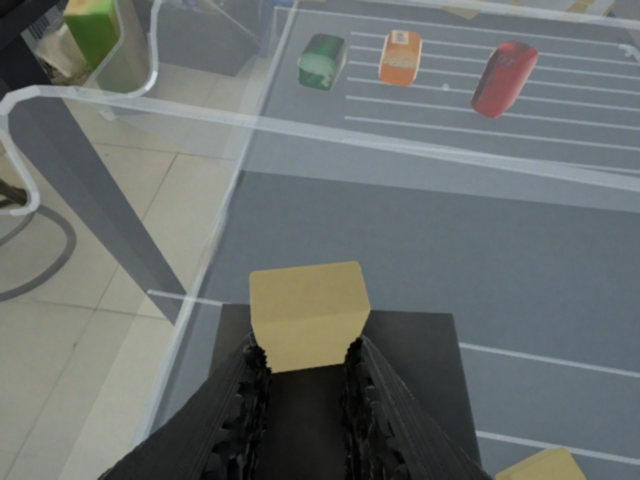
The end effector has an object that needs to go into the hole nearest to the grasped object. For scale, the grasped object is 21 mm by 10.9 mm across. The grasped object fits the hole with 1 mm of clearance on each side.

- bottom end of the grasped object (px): [305, 347]
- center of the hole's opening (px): [307, 345]
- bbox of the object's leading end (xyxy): [262, 321, 349, 375]
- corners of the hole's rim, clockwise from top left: [267, 320], [350, 323], [351, 372], [261, 368]
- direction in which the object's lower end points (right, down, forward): [-0.05, 0.57, 0.82]
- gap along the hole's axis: 5 mm
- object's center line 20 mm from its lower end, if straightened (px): [305, 317]
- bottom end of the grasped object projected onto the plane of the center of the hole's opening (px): [305, 352]
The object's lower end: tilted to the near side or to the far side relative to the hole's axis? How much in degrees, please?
near side, 0.9°
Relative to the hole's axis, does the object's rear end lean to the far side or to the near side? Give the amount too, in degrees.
far side, 0.9°
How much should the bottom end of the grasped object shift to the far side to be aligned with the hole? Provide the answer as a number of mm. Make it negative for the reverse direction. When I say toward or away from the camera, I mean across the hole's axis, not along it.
+2
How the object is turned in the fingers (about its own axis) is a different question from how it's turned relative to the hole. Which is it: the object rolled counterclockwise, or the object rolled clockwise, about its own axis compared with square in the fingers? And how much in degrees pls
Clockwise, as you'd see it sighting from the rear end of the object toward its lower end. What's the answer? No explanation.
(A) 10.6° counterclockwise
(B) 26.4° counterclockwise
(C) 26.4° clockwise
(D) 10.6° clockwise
A
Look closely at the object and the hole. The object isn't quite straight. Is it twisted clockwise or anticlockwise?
anticlockwise
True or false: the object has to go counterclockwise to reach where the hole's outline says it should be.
False.
